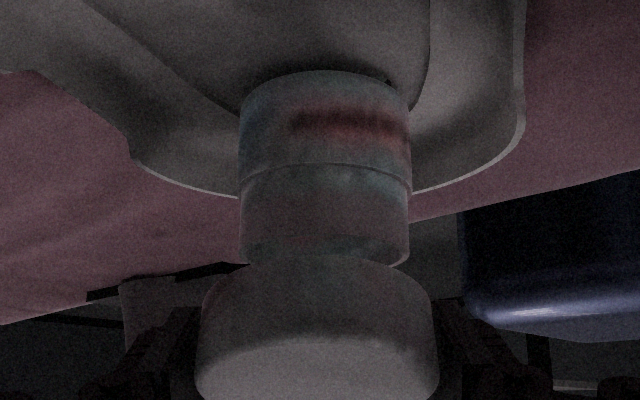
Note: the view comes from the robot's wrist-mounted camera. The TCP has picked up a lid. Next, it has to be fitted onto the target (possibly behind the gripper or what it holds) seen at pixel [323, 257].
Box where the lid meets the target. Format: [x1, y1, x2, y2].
[180, 80, 500, 400]
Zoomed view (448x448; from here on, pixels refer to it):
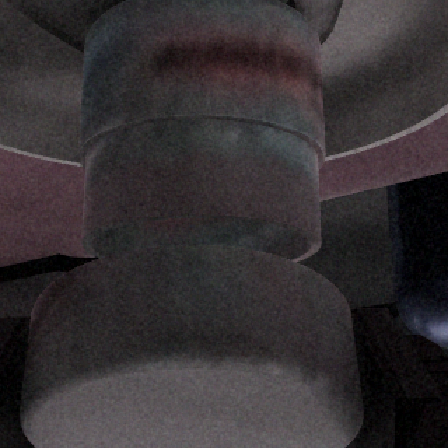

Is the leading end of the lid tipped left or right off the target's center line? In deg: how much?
1° left

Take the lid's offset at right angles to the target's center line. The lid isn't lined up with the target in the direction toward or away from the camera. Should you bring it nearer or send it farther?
Farther

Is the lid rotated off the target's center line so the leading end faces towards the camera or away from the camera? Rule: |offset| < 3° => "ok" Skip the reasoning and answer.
Away

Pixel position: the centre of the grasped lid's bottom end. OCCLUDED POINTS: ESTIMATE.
(191, 327)

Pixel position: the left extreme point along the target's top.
(80, 247)

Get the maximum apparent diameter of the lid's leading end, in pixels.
320

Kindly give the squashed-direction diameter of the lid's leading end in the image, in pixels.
146

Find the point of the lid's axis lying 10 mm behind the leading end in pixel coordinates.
(191, 381)

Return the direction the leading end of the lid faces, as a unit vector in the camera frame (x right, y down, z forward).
[-0.01, -0.80, 0.60]

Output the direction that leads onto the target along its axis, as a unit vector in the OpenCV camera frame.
[0.01, -0.95, 0.32]

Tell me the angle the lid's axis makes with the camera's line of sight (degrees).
63

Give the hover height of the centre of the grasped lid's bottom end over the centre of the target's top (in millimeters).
16

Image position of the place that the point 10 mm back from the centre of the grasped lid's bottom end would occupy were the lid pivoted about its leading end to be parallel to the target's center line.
(190, 386)

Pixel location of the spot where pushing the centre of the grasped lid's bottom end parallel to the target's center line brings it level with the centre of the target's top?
(192, 237)

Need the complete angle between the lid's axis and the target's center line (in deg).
18
